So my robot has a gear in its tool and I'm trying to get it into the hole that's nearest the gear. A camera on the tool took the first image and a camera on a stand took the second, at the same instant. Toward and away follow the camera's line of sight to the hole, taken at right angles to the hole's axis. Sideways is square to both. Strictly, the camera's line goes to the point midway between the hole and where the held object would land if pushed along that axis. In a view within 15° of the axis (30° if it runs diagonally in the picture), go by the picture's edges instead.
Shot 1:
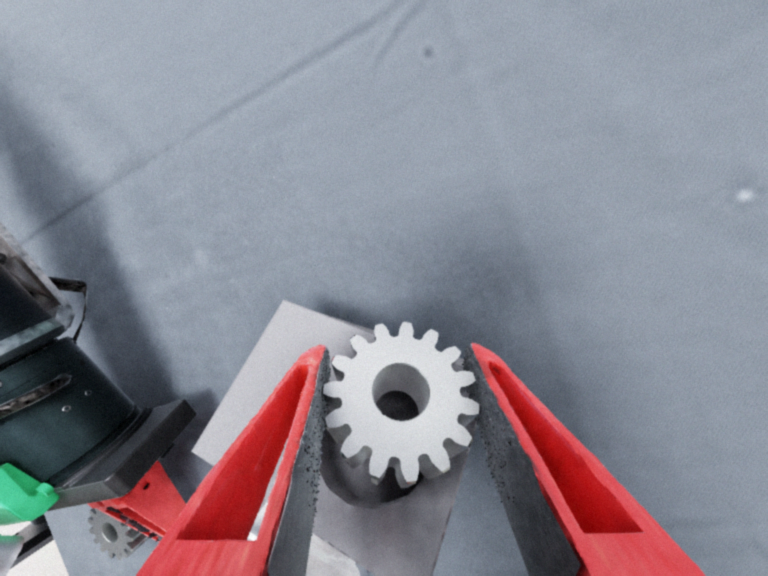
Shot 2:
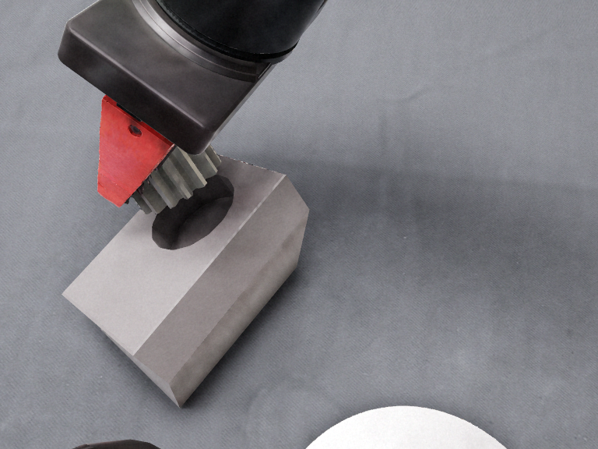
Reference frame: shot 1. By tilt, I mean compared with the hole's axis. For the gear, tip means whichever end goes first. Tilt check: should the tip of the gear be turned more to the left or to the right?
right
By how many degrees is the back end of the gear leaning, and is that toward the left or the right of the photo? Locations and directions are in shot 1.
12°, toward the right.
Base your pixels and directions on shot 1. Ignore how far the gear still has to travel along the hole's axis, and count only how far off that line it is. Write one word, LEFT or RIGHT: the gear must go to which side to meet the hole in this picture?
LEFT
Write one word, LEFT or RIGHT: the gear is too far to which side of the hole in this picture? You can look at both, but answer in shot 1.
RIGHT
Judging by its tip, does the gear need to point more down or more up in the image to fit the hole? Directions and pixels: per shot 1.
up
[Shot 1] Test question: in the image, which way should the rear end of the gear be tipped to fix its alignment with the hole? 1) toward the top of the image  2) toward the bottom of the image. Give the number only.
2
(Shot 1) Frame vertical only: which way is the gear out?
Toward the top
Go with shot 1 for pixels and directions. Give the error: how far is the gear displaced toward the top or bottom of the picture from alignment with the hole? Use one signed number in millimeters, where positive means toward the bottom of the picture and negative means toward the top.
-6 mm
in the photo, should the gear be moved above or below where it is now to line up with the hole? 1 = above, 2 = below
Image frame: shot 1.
2
